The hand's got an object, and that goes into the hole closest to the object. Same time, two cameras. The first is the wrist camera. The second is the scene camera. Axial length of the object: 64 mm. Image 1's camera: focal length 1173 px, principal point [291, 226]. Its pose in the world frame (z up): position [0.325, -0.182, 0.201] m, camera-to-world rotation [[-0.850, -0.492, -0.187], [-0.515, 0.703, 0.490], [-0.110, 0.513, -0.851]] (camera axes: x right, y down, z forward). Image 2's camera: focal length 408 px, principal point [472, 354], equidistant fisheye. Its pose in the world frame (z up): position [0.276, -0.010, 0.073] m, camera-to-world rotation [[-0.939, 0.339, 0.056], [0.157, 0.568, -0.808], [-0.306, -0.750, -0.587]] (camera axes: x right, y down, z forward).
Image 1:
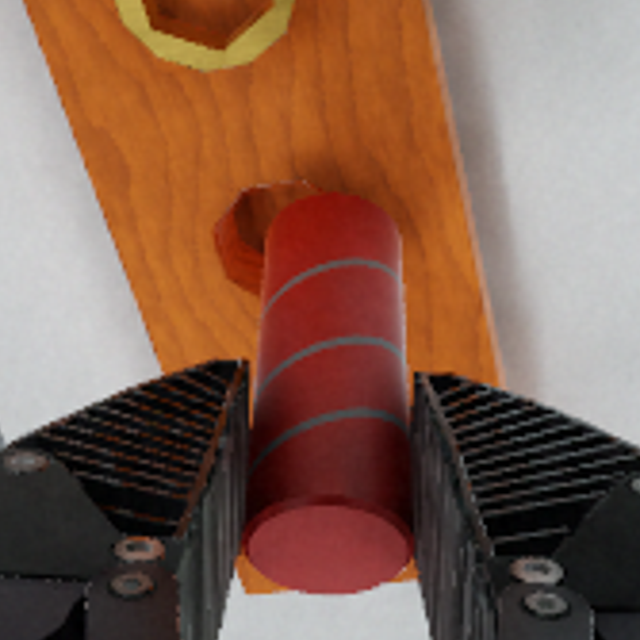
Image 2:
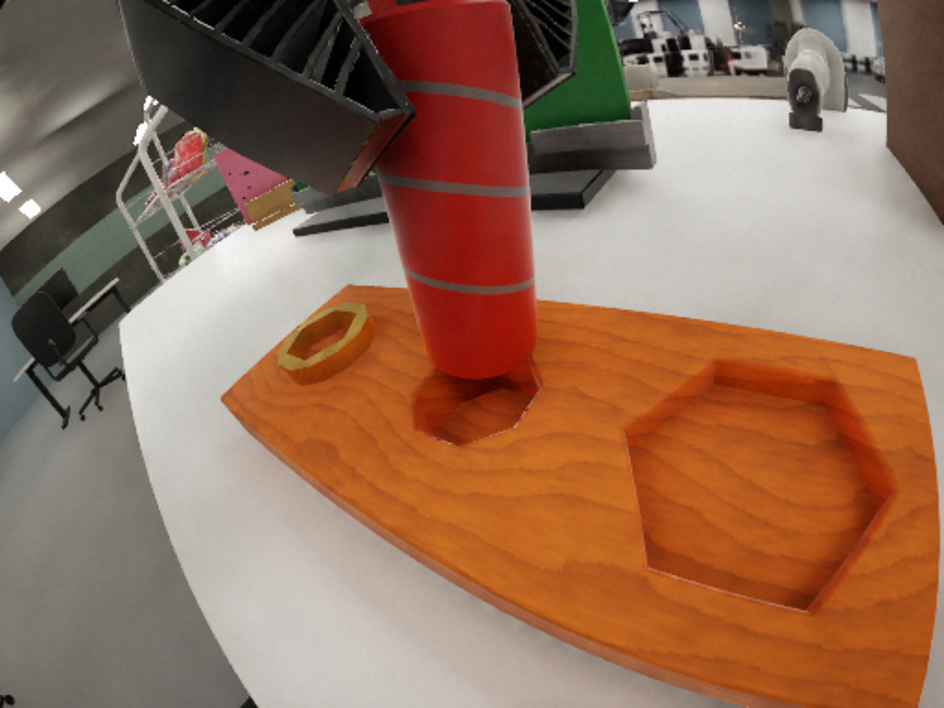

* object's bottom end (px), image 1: [333, 240]
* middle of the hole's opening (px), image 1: [288, 247]
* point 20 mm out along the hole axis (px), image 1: [275, 309]
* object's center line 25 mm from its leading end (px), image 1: [331, 344]
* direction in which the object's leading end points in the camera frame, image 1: [0.04, -0.66, 0.75]
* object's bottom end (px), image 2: [481, 340]
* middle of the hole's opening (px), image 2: [473, 389]
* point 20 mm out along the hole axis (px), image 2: [438, 309]
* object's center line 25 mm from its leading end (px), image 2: [464, 235]
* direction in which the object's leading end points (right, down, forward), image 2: [0.14, 0.72, 0.68]
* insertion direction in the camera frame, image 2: [0.31, 0.75, 0.59]
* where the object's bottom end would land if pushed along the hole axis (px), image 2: [487, 356]
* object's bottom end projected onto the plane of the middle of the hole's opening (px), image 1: [335, 227]
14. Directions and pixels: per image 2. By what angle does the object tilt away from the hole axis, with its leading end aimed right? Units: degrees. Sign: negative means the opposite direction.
-8
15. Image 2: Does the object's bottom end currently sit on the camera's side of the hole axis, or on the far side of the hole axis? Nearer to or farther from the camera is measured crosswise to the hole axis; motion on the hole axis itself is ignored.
far side
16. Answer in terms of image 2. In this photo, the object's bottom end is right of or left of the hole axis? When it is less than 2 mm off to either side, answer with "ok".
right
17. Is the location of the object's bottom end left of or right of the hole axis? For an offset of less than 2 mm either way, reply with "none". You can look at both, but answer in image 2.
right
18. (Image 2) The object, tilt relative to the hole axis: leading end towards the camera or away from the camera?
away
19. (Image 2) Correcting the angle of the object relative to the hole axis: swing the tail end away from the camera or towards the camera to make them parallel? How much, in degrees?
8° away
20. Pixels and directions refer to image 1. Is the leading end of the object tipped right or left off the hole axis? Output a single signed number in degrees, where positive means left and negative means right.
5
